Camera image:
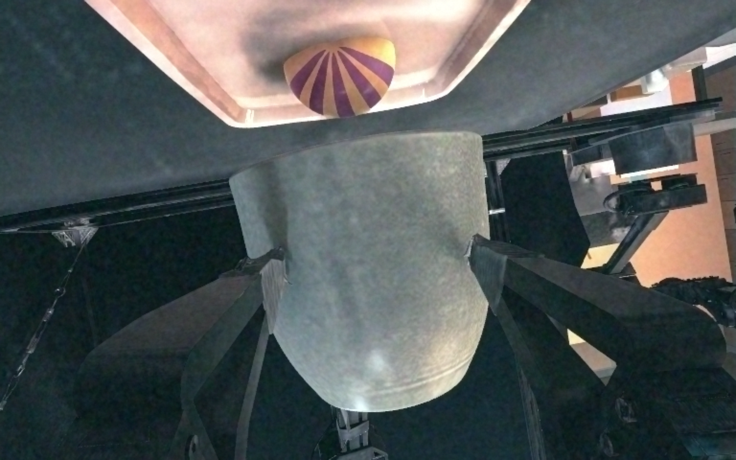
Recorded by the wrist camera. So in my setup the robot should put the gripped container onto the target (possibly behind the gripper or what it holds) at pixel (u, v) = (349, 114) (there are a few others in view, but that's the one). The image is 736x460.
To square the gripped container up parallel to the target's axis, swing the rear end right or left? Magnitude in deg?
Right, 0.3°

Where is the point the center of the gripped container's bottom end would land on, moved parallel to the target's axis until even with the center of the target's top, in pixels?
(348,113)

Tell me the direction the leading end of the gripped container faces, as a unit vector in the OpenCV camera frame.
[-0.16, -0.99, -0.02]

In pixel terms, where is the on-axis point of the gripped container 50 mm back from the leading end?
(373,258)

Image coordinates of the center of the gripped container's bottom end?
(357,161)

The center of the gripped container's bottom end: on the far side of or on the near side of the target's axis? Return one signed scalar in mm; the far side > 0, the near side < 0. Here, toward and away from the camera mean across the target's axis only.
-2
